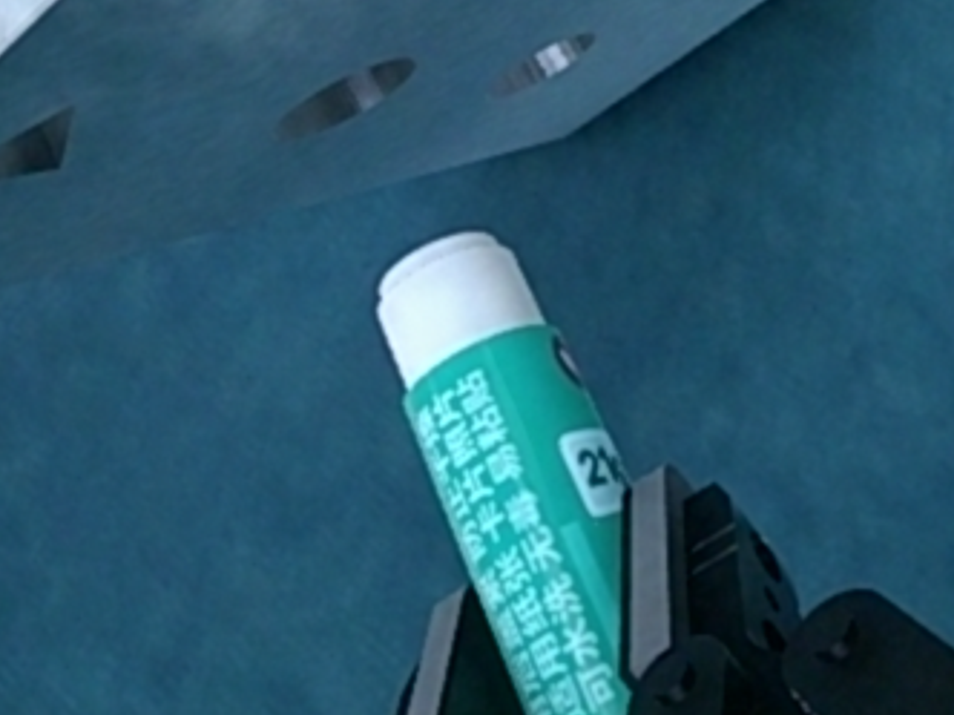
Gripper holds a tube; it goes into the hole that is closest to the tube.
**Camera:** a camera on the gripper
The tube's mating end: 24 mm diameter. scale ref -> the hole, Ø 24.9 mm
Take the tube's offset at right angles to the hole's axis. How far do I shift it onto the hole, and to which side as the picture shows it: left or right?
0.8 mm to the left
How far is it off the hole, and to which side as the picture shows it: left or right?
0.8 mm to the right
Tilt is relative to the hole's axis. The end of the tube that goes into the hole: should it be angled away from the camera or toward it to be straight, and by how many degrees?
Toward the camera, 16°
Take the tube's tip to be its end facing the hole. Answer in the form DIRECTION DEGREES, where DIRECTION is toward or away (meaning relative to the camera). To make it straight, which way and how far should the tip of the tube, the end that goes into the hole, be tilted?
toward 16
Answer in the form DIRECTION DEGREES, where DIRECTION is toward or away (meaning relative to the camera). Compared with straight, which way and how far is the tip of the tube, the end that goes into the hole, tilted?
away 16
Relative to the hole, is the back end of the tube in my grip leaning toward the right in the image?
No
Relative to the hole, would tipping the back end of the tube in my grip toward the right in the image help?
Yes
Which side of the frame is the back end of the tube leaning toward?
Left
